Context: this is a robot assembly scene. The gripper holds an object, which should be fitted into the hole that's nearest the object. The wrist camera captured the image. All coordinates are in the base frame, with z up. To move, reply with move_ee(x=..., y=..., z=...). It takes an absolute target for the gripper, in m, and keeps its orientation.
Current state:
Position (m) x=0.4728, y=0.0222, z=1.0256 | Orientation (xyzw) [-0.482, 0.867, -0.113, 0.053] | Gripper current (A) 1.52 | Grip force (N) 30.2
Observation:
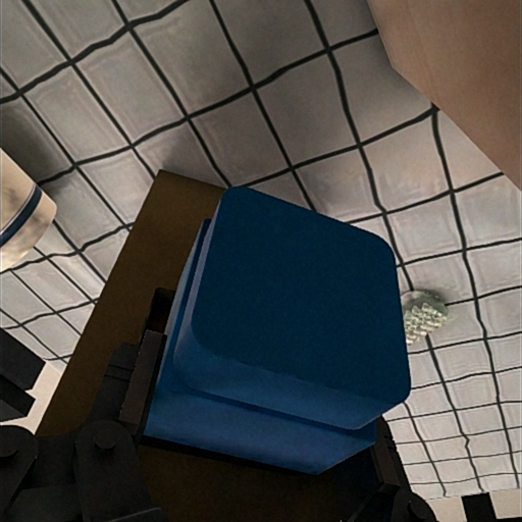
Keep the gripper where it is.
move_ee(x=0.4728, y=0.0222, z=1.0256)
